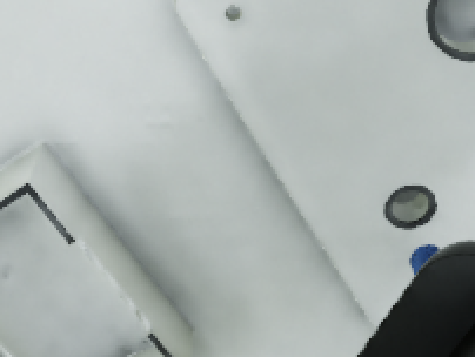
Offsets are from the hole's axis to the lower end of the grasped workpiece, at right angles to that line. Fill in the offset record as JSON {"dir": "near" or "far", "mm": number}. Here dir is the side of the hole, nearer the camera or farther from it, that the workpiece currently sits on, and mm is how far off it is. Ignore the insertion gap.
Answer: {"dir": "far", "mm": 5.7}
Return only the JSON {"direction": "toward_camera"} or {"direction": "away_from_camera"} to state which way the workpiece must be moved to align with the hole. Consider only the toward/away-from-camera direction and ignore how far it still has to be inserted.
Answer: {"direction": "toward_camera"}
